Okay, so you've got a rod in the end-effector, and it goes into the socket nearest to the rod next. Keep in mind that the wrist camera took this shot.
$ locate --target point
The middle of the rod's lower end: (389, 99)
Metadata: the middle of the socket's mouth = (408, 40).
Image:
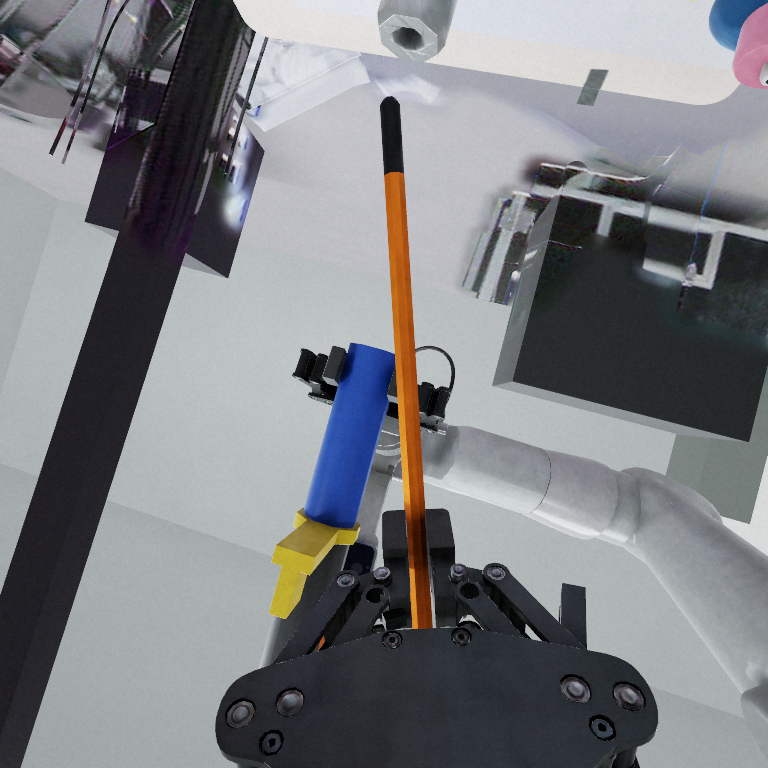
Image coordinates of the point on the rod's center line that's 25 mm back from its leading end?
(393, 169)
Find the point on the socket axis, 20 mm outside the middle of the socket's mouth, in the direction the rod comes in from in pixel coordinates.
(393, 94)
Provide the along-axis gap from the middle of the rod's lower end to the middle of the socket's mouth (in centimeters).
2.20
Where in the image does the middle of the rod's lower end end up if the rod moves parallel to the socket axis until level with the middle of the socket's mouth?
(406, 39)
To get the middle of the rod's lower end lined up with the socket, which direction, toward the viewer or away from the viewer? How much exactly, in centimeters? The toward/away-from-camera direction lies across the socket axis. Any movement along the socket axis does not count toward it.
0.02 cm toward
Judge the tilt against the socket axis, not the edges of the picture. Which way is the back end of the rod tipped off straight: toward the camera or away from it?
The back end is tipped toward the camera.
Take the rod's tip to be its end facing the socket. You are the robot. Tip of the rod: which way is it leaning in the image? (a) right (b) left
b
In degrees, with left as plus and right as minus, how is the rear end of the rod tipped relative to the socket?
-19°
